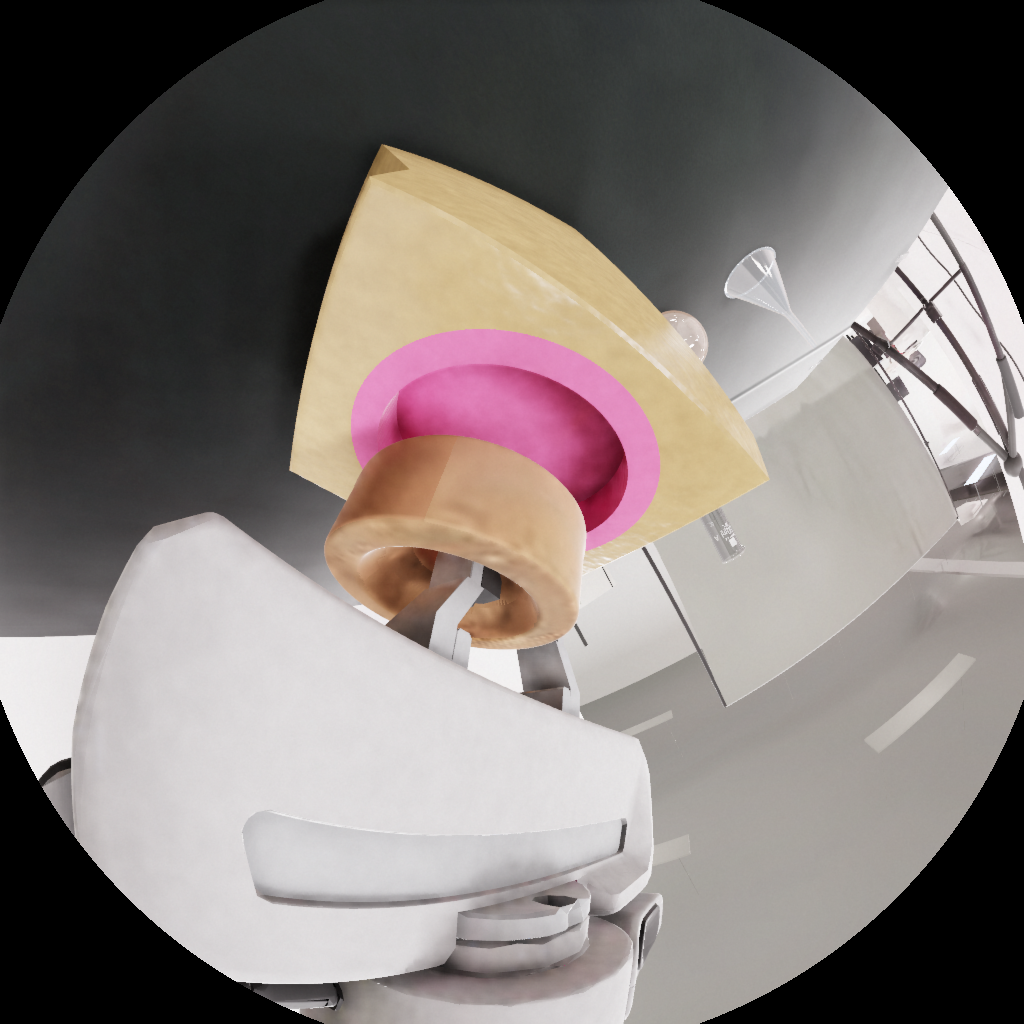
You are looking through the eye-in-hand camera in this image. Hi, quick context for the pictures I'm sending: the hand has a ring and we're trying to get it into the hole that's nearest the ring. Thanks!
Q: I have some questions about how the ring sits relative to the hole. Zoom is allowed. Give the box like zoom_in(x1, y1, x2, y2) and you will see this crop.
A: zoom_in(210, 230, 770, 790)
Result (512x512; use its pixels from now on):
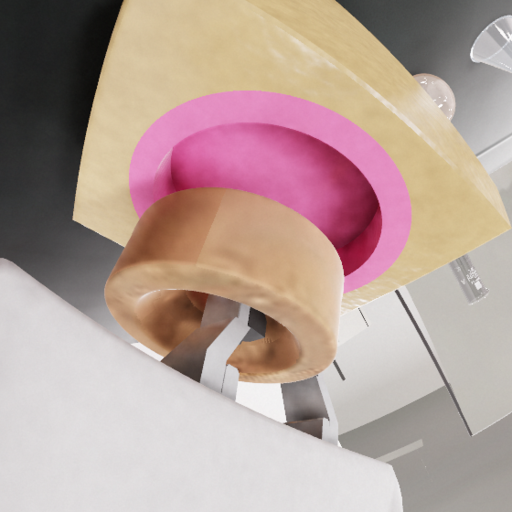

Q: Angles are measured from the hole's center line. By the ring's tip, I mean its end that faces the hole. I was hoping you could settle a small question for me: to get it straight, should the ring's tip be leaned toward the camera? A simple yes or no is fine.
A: Yes

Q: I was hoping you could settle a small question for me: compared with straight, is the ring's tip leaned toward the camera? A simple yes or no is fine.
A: No

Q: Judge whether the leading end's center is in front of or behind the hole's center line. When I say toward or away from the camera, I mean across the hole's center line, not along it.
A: Behind

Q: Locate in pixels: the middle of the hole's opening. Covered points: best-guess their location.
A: (262, 224)

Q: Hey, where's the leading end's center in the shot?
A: (235, 269)

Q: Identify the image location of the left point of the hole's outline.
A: (153, 194)

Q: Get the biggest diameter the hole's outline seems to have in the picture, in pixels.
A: 233 px

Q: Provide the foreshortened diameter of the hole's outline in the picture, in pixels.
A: 159 px

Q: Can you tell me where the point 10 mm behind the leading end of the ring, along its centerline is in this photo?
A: (229, 291)

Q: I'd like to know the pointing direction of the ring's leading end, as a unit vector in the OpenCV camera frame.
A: [0.17, -0.76, 0.63]

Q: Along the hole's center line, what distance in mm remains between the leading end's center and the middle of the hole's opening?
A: 12.9 mm

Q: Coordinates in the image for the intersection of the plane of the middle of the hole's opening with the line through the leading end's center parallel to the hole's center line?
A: (243, 243)

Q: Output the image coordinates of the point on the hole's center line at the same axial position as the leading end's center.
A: (255, 252)
